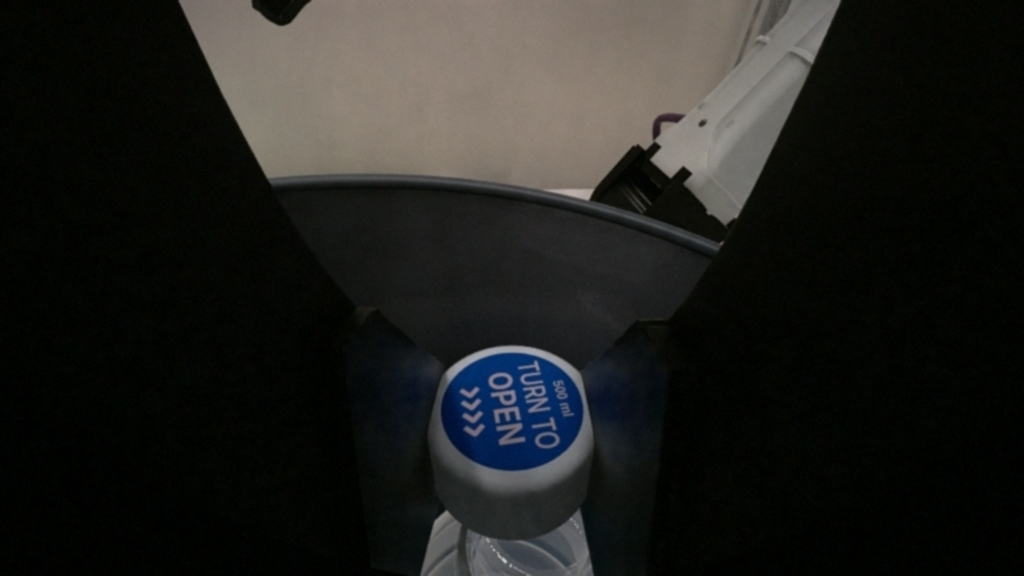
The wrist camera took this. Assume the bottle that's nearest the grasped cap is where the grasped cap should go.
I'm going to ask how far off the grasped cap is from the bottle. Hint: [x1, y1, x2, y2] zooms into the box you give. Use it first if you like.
[370, 276, 670, 576]
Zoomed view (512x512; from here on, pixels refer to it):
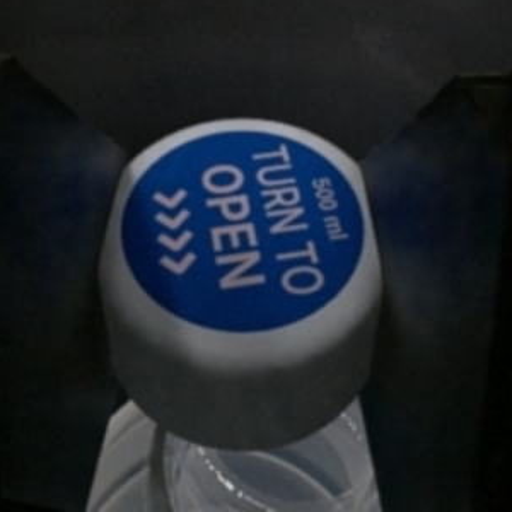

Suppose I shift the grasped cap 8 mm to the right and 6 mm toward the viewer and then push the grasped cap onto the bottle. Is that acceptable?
No. Swing the grasped cap's tail end 5.1 deg to the right, pivoting on its lower end. Then make that move, and guide it straight on.
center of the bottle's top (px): [295, 394]
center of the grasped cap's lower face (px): [242, 309]
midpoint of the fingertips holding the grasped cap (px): [244, 162]
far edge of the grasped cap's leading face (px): [269, 202]
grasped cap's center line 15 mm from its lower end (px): [242, 228]
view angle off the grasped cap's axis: 31.0 deg
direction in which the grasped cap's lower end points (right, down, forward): [0.00, 0.78, 0.63]
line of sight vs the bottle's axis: 27.5 deg
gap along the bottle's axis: 5 mm
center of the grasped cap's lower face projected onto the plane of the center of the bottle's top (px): [239, 330]
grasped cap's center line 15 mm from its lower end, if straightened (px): [256, 228]
